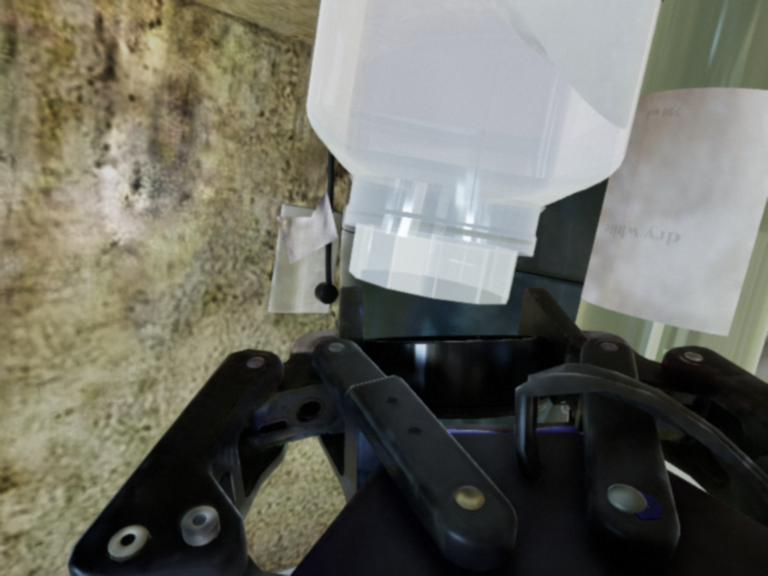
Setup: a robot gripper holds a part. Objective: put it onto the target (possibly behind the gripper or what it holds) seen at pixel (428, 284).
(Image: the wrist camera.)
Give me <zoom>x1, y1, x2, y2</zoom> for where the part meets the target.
<zoom>270, 90, 710, 530</zoom>
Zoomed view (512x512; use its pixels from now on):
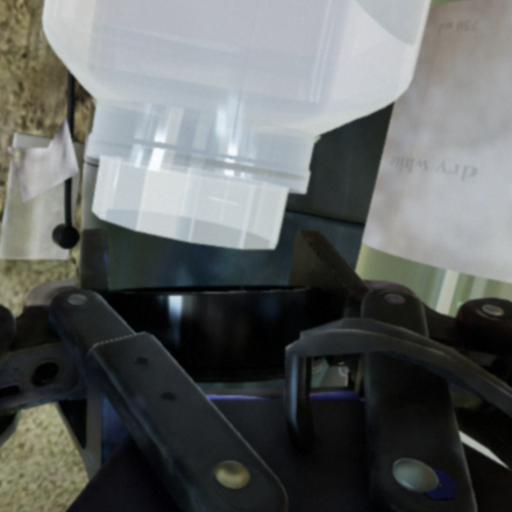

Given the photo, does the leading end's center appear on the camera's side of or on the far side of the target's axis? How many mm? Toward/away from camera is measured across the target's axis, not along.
Can't tell exactly from this view: probably between 6 mm to the camera's side and 4 mm to the far side. I'd look again from closer, or from another side.

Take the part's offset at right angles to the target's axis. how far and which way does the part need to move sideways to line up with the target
10 mm left
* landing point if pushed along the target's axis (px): (221, 233)
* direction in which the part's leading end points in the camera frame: [-0.02, -1.00, 0.07]
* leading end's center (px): (210, 288)

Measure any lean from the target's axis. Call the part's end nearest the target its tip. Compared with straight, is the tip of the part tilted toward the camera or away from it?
The tip is tilted 11° away from the camera.
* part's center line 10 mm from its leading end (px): (211, 327)
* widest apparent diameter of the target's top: 188 px
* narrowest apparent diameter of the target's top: 25 px
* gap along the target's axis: 15 mm
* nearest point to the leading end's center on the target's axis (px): (174, 281)
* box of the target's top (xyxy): [93, 207, 278, 249]
